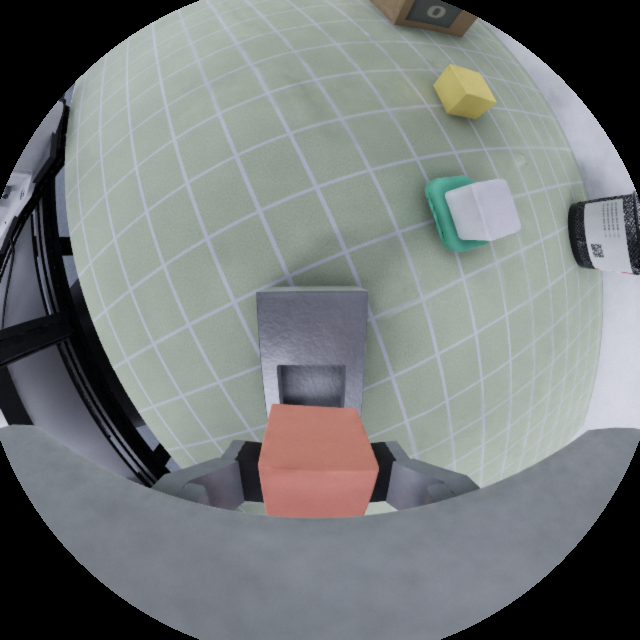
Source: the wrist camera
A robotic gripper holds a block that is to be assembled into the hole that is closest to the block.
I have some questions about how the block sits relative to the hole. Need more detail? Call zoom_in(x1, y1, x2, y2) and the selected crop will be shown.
zoom_in(210, 330, 440, 560)
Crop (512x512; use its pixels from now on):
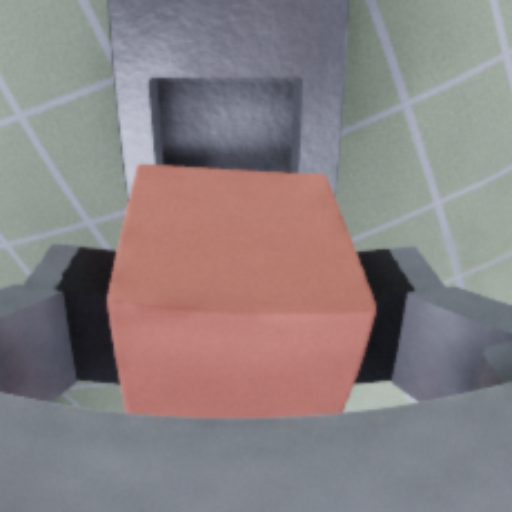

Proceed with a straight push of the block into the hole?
No. Turn the block 4 deg anticlockwise, as seen from its tail end. Shift the block 2 mm toward the viewer. Then slide it straight in.

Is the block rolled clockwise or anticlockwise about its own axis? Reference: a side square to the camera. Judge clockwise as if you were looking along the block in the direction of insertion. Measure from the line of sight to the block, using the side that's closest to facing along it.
clockwise

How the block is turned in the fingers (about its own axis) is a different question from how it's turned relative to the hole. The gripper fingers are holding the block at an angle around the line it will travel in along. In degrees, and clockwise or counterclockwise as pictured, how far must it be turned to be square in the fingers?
2 degrees, counterclockwise

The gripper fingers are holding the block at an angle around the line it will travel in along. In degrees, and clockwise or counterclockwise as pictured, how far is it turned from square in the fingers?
2 degrees, clockwise
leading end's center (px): (228, 243)
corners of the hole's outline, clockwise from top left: (148, 77), (303, 75), (297, 202), (159, 205)
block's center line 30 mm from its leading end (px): (230, 363)
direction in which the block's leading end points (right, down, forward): [-0.03, -0.20, 0.98]
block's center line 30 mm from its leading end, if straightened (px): (232, 365)
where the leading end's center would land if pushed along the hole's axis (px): (226, 152)
